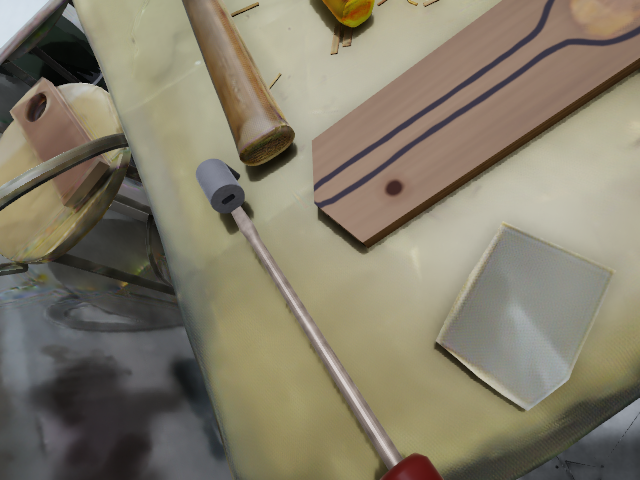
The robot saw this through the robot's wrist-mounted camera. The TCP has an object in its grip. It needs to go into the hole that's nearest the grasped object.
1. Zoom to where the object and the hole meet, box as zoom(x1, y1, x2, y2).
zoom(180, 170, 280, 270)
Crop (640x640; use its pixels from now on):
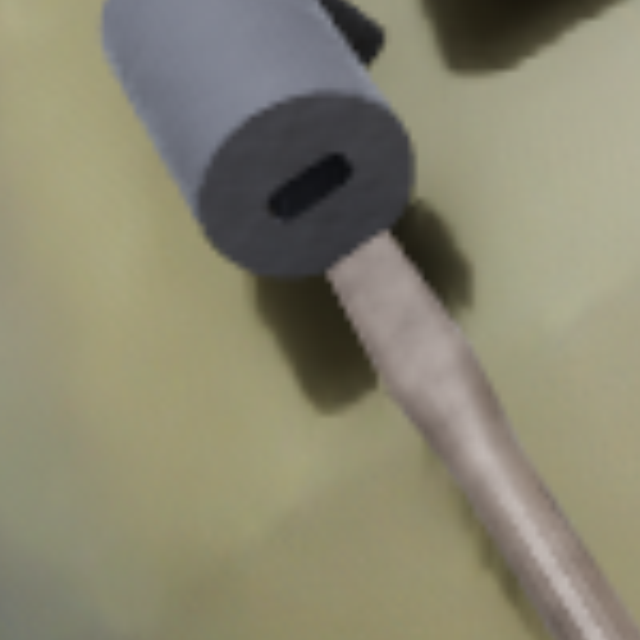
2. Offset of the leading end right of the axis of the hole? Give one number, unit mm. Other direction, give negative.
0.5
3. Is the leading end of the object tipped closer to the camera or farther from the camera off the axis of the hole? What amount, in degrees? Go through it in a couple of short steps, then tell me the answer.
If it were straight, the object would be seen about 41° from end-on
It's seen about 40° from end-on
Its back end leans 41 - 40 = 1° closer to the camera, so its leading end points farther from the camera
=> 1° farther
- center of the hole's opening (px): (309, 187)
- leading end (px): (358, 255)
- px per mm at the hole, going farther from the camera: 8.5
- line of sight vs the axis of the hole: 39°
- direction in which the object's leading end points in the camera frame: [-0.50, -0.61, 0.62]
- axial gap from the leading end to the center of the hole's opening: 9.4 mm
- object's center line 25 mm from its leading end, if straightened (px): (463, 422)
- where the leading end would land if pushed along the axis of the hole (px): (323, 199)
